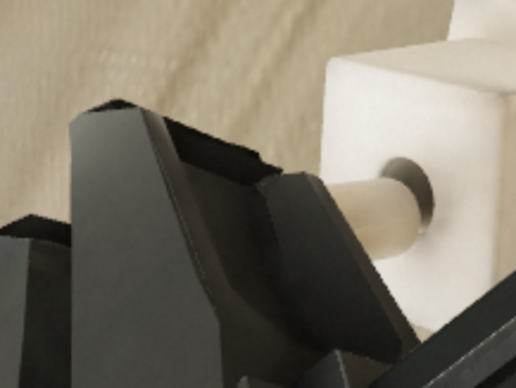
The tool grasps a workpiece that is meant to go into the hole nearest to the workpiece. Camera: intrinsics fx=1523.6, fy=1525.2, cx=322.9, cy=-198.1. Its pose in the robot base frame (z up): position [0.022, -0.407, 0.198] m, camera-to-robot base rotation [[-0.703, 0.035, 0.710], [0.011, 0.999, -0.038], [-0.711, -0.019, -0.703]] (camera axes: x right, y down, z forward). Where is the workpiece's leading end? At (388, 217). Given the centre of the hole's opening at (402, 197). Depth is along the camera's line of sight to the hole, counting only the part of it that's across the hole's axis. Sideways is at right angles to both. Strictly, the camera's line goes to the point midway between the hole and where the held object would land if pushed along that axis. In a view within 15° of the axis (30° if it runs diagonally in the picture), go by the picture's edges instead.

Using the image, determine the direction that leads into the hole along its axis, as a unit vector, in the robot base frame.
[0.00, 0.00, -1.00]
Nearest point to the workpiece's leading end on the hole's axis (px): (384, 201)
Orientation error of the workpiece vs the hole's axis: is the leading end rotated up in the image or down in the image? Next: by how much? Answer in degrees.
2.5° down
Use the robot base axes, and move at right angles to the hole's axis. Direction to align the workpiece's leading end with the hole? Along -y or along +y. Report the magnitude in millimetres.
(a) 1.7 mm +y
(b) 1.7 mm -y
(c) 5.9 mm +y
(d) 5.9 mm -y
b
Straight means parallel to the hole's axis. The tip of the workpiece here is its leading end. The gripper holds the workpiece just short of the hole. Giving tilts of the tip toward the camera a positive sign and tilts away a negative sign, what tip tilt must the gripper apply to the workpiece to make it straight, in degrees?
+13.5°
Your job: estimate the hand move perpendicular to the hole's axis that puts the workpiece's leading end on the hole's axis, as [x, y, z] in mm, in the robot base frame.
[0.6, -1.7, 0.0]
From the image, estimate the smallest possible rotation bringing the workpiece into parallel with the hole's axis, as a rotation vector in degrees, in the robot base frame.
[-7, 12, 0]
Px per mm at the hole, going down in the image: 8.5
